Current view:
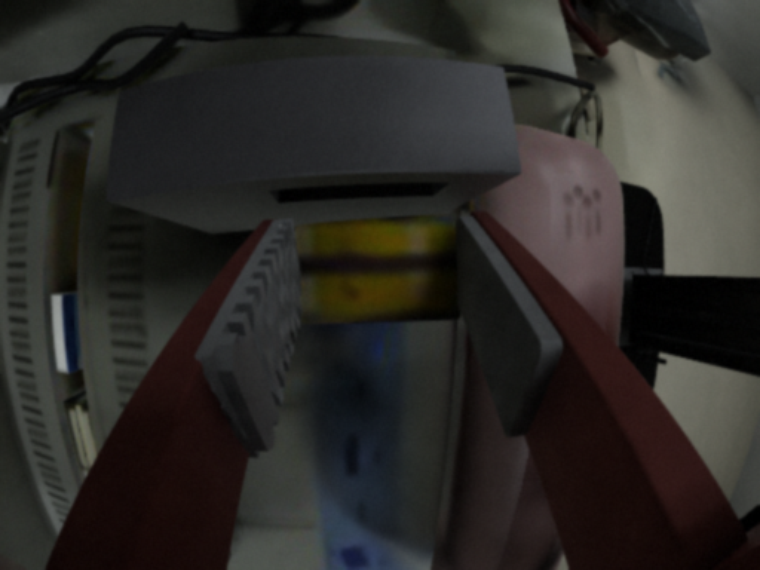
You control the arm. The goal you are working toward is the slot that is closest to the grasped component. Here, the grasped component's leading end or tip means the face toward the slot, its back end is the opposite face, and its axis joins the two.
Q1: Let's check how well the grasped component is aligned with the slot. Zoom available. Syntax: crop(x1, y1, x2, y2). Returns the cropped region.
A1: crop(210, 120, 550, 460)
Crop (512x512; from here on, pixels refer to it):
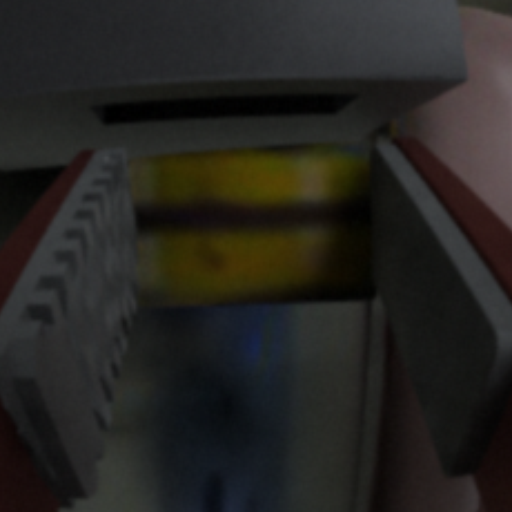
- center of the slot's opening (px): (223, 107)
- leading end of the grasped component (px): (248, 150)
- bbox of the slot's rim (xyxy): [87, 94, 361, 124]
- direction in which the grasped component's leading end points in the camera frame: [-0.07, -0.99, -0.09]

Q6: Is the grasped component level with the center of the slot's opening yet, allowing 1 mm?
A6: no
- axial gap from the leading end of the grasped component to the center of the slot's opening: 6.8 mm
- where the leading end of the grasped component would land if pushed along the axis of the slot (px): (246, 106)

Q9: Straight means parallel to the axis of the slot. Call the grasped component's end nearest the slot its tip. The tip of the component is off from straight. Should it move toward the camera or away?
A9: away

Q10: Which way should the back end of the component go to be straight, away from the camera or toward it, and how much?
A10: Toward the camera, 3 degrees.

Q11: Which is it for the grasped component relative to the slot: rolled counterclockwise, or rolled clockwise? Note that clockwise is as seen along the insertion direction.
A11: counterclockwise
